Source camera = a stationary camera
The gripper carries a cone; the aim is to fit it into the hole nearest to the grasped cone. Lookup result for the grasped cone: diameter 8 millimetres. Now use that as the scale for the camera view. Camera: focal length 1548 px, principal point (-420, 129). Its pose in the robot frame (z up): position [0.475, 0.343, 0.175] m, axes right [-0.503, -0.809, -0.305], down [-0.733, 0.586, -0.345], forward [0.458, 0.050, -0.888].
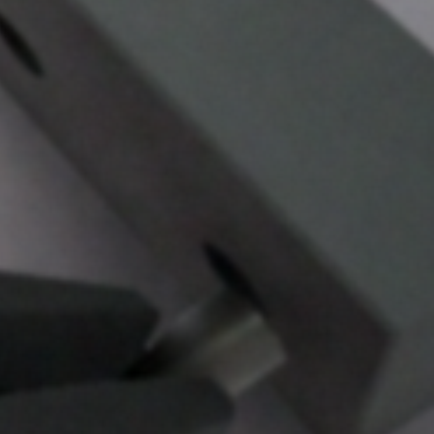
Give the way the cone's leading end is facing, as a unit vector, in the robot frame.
[-0.01, -1.00, 0.05]

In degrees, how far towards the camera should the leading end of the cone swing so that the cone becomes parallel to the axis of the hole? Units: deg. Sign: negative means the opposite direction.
-3

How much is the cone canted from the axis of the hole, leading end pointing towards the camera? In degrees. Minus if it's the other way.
3

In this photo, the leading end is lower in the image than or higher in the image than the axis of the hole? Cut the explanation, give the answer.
Lower

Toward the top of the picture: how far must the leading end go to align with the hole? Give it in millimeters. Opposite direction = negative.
3.9

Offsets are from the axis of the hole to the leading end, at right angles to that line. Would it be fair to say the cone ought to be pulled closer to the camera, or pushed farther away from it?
pushed

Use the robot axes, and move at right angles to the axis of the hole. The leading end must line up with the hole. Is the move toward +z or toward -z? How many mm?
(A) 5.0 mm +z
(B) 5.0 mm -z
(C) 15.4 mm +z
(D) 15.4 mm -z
B

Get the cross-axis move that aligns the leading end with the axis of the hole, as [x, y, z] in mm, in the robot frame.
[4.7, 0.0, -5.0]
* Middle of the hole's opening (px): (234, 280)
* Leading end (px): (257, 320)
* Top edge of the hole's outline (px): (202, 242)
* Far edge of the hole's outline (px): (226, 286)
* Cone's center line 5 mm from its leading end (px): (209, 352)
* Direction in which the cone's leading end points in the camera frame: [0.80, -0.59, -0.10]
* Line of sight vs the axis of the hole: 78°
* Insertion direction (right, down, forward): [0.81, -0.59, -0.05]
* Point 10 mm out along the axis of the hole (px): (145, 342)
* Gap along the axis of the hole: 2.0 mm
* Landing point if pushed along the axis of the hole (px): (275, 307)
